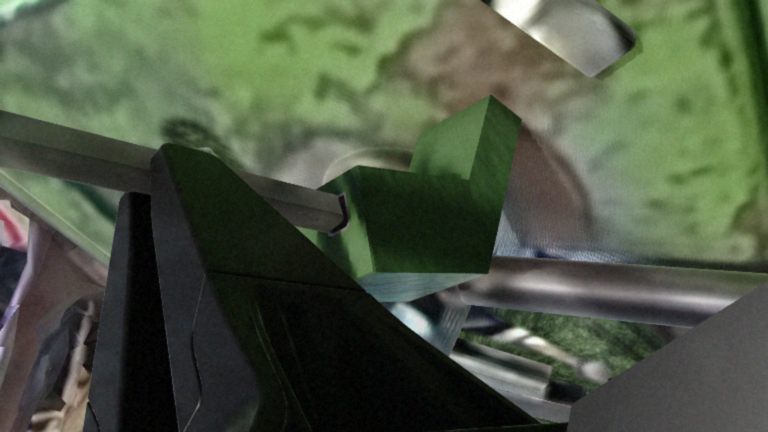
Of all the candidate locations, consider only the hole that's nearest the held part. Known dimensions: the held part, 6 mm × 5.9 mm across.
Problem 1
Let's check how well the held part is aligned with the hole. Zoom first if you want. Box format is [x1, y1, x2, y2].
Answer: [250, 130, 400, 280]
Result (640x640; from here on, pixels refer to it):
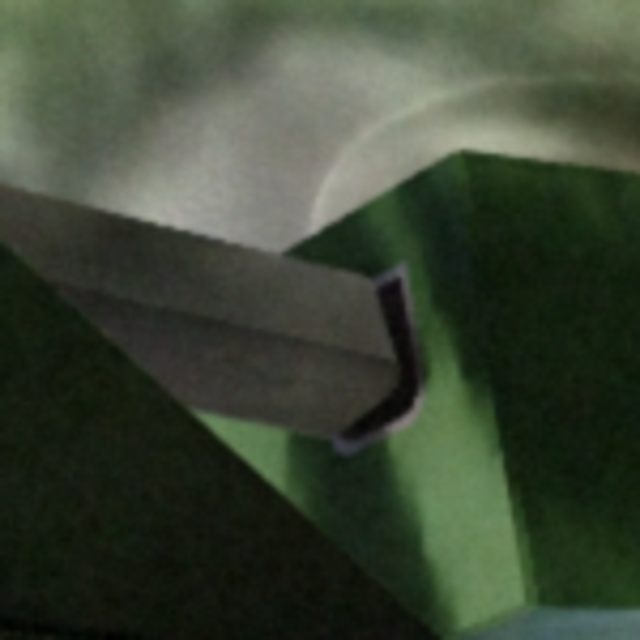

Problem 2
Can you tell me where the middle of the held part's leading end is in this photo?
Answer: (358, 365)

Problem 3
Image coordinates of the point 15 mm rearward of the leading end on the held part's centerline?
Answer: (110, 309)

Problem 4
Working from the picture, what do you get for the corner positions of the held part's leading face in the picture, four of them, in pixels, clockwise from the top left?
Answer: (303, 346), (383, 280), (416, 385), (334, 450)

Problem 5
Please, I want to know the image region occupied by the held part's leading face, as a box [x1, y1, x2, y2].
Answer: [303, 280, 416, 450]

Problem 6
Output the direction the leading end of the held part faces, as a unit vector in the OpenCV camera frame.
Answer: [0.68, 0.16, 0.71]

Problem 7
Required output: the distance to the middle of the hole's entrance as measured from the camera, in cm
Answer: 15.3 cm

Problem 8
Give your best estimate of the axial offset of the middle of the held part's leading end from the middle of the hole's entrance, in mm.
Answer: 1.9 mm

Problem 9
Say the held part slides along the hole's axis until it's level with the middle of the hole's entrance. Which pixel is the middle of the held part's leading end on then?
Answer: (390, 368)

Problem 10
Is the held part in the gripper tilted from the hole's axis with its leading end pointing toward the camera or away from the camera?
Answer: away

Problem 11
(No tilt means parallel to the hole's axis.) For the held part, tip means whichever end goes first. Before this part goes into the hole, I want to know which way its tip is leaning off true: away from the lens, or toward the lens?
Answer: Away from the lens

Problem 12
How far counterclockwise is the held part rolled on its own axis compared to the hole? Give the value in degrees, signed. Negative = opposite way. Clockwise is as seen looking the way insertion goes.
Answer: 14.1

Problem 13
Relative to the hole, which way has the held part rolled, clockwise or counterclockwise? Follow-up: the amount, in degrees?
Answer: counterclockwise, 14.1°

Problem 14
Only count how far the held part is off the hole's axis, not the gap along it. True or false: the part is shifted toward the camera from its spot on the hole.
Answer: True

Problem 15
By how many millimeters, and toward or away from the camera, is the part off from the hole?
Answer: 1.8 mm toward the camera.
